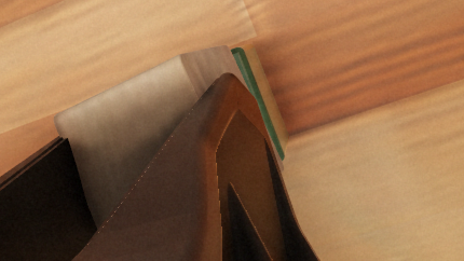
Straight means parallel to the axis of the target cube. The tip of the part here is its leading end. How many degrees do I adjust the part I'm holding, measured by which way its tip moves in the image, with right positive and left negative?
-9°
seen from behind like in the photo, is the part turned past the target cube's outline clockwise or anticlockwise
anticlockwise
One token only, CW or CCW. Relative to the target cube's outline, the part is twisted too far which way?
CCW
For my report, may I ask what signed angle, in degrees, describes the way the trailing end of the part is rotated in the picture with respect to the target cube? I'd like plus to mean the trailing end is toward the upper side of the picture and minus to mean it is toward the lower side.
-2°
